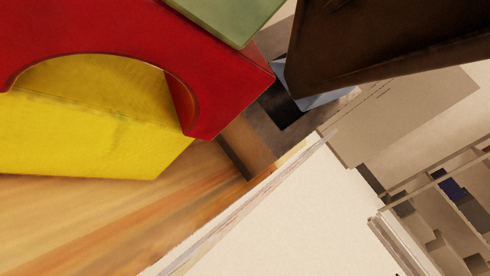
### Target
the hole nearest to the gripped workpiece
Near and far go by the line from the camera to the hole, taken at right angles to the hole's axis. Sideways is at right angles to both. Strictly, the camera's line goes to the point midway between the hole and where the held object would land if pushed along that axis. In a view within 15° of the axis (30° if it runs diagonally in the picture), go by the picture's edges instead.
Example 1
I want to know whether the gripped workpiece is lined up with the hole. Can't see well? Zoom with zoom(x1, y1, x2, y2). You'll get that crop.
zoom(160, 0, 350, 190)
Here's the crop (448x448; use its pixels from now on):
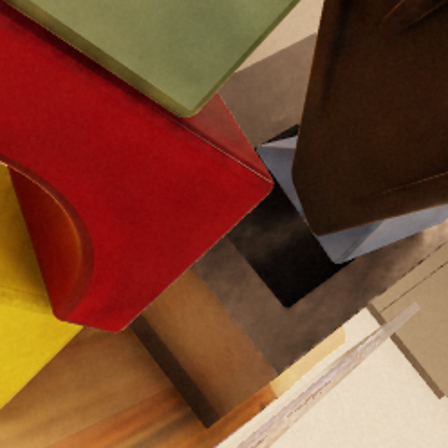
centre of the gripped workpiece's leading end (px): [349, 189]
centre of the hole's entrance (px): [293, 210]
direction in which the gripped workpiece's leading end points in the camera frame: [-0.30, 0.45, 0.84]
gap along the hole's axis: 3.1 mm
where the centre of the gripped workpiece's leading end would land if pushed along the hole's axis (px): [342, 197]
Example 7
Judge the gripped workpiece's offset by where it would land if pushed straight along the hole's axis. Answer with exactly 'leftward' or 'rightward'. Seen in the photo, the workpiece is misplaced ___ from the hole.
rightward
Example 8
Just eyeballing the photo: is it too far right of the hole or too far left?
It's too far right.
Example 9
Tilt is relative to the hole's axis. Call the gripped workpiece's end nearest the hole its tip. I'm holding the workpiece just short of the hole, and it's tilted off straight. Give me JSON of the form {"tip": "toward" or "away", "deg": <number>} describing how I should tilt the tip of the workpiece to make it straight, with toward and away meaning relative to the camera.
{"tip": "away", "deg": 8}
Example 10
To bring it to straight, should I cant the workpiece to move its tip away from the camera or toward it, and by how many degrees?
Tip away from the camera, 8°
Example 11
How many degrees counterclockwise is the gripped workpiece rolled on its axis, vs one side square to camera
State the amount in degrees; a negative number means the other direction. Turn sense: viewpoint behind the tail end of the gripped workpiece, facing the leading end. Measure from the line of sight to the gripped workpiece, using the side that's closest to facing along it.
-24
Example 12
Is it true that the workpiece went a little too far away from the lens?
Yes
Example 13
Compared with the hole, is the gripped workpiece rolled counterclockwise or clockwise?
clockwise
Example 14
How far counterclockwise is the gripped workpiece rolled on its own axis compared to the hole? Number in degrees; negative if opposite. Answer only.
-10
